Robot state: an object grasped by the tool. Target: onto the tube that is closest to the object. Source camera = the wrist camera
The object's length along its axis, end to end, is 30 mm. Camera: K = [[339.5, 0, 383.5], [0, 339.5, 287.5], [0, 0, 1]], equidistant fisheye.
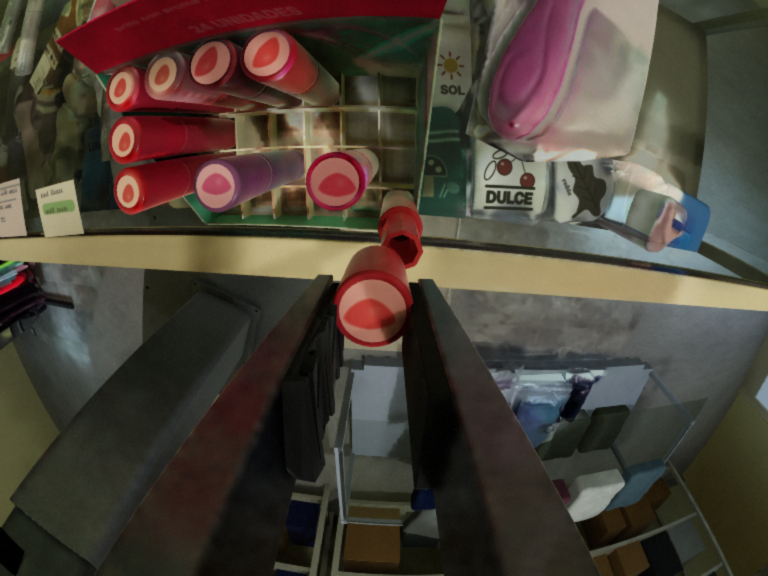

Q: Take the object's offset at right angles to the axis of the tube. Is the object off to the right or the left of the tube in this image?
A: The left
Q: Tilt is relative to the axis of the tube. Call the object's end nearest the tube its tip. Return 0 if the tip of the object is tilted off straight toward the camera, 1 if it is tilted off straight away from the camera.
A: 1
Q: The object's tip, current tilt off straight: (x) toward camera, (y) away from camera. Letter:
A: y
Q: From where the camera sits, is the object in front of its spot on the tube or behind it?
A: behind
